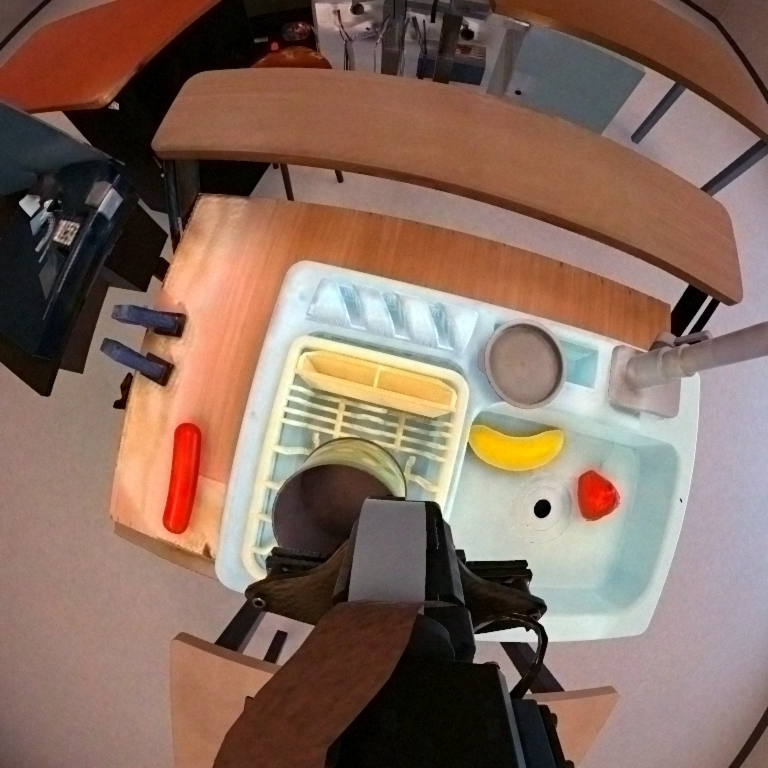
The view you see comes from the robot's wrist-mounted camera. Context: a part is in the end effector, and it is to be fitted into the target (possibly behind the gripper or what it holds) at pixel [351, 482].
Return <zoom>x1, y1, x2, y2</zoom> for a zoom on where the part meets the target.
<zoom>180, 170, 630, 620</zoom>
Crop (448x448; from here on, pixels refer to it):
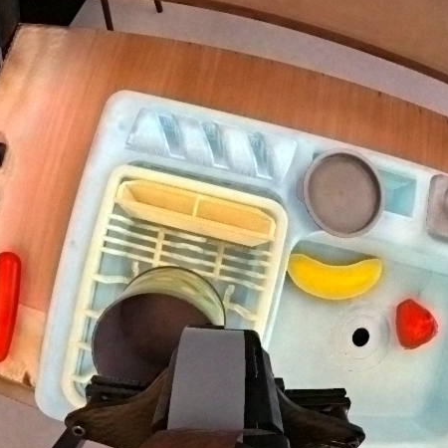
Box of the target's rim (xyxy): [67, 172, 281, 437]
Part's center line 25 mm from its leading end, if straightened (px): [168, 326]
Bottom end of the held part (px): [170, 318]
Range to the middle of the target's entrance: 25.4 cm
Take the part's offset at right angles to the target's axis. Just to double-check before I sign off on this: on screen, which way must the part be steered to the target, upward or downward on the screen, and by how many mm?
Upward, 1.1 mm
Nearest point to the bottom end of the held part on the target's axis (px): [168, 317]
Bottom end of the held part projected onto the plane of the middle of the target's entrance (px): [172, 312]
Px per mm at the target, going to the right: 1.5
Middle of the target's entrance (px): [171, 311]
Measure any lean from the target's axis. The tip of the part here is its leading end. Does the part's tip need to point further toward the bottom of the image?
Yes
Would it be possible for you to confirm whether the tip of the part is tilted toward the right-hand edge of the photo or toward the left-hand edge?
It is tilted toward the right-hand edge.
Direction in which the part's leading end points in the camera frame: [0.04, -0.04, 1.00]
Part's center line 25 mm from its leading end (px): [165, 333]
